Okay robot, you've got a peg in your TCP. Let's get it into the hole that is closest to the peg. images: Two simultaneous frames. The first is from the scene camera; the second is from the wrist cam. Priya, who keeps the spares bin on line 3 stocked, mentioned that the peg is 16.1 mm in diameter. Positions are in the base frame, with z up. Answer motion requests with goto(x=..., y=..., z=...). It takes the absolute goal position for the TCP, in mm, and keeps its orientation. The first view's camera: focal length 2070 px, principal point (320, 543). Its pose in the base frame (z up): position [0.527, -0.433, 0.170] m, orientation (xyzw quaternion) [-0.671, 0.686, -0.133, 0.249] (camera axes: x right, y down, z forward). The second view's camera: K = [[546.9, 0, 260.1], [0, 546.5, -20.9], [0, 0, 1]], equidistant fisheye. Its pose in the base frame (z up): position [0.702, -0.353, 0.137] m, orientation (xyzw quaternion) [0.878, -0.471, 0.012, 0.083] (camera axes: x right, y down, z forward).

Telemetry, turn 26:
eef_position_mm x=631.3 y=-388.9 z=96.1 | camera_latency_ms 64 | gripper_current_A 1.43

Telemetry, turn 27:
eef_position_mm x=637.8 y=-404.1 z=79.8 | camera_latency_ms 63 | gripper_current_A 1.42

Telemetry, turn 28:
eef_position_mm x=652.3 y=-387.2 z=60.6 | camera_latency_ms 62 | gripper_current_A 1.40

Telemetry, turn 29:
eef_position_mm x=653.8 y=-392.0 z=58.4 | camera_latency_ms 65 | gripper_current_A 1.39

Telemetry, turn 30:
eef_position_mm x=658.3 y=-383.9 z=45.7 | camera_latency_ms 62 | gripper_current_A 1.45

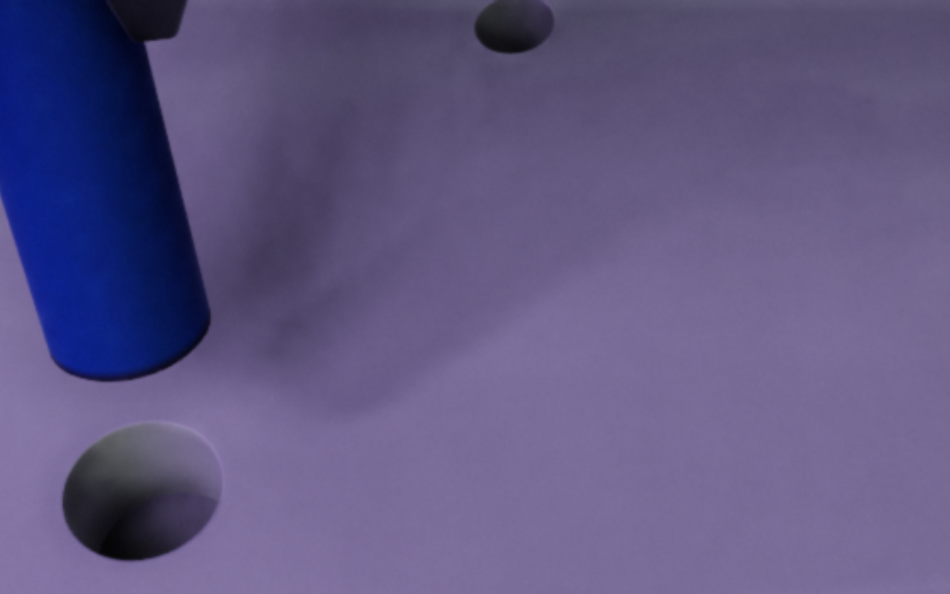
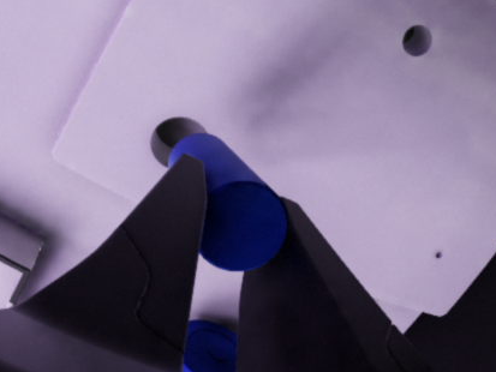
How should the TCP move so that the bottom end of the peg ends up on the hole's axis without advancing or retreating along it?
goto(x=652.5, y=-381.0, z=45.7)
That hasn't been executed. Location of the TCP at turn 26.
x=631.3 y=-388.9 z=96.1
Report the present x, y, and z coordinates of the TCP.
x=658.3 y=-383.9 z=45.7
